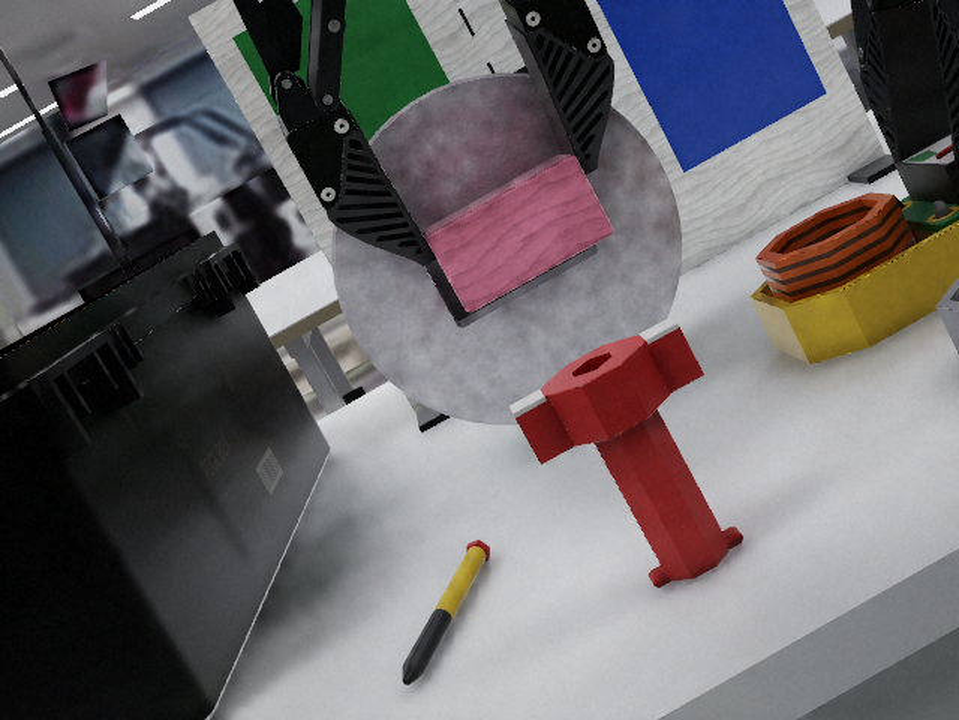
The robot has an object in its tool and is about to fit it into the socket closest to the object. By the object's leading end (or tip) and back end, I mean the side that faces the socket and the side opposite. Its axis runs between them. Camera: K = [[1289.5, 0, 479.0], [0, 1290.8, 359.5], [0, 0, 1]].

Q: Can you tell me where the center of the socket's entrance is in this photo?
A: (508, 253)
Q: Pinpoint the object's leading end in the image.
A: (511, 228)
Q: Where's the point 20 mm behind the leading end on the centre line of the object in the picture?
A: (516, 232)
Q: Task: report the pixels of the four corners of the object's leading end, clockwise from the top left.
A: (421, 230), (561, 152), (600, 227), (461, 304)
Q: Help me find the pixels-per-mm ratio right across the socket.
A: 2.5
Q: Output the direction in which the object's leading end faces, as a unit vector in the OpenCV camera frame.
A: [-0.09, -0.16, 0.98]
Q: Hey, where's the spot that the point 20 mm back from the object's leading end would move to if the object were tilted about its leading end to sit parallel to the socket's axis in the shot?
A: (516, 232)
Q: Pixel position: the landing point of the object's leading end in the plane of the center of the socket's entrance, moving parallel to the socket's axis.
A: (510, 228)
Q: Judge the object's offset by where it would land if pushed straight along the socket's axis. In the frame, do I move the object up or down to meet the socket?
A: down
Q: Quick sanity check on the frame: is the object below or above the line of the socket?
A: Above
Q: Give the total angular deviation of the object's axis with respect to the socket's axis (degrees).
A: 1
